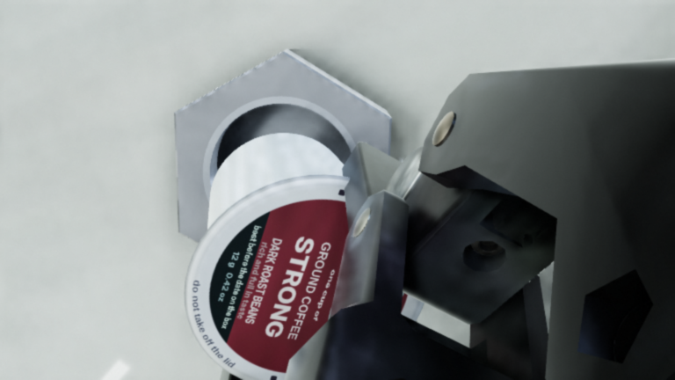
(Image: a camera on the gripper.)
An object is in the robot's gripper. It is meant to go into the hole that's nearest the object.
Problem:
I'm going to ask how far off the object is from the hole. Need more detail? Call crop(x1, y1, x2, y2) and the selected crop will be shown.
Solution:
crop(110, 10, 470, 370)
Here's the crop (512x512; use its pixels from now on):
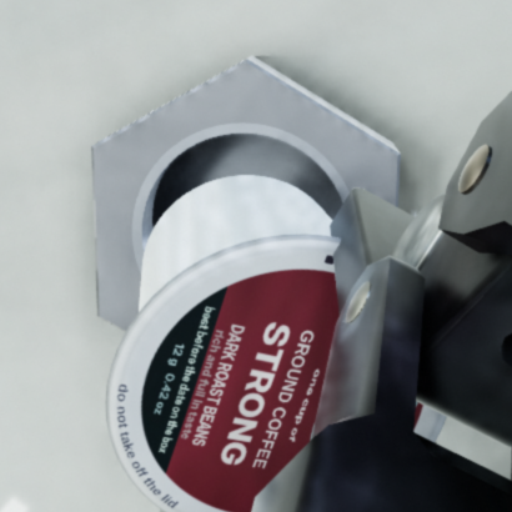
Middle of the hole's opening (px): (245, 237)
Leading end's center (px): (242, 265)
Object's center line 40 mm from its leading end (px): (283, 382)
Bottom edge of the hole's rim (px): (247, 336)
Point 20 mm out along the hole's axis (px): (238, 264)
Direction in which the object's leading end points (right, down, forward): [-0.23, -0.42, 0.88]

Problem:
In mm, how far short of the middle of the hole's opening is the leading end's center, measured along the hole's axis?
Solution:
Unclear from nearly end-on: roughly 0 to 14 mm. A look from the side would help.
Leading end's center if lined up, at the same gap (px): (243, 245)
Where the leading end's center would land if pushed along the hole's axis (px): (244, 256)

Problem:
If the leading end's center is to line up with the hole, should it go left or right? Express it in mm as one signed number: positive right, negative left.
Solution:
0.4

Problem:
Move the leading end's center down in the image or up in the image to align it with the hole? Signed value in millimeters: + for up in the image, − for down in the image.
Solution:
3.7

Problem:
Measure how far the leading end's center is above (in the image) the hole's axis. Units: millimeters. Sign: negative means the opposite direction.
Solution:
-3.7

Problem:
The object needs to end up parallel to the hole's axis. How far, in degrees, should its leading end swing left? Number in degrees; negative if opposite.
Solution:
-12

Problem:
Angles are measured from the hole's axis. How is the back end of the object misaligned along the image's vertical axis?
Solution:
Tilted down

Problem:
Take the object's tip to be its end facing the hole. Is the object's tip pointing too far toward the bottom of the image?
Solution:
No
